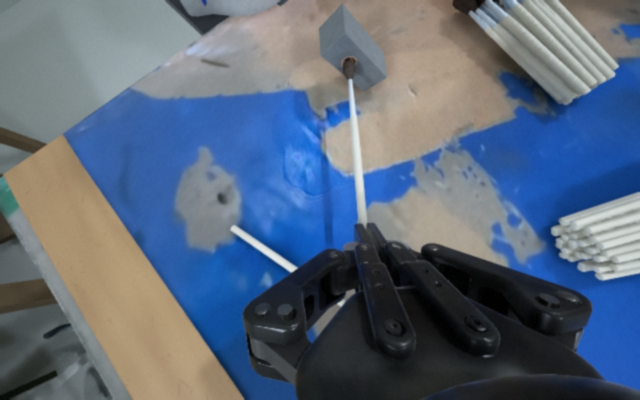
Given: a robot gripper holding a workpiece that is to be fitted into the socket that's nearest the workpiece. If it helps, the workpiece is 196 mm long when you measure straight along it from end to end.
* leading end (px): (348, 62)
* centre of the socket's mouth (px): (349, 63)
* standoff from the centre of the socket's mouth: 2.5 mm
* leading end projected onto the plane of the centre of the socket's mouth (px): (348, 60)
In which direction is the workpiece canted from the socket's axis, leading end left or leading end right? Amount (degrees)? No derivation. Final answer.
right, 0.3°
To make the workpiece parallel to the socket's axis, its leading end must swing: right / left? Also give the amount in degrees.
left, 0.3°
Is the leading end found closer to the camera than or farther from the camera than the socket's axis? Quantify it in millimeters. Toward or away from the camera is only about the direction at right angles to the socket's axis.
closer, 3.6 mm
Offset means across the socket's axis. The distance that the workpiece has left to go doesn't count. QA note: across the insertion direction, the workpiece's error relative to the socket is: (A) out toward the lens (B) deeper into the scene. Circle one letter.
A
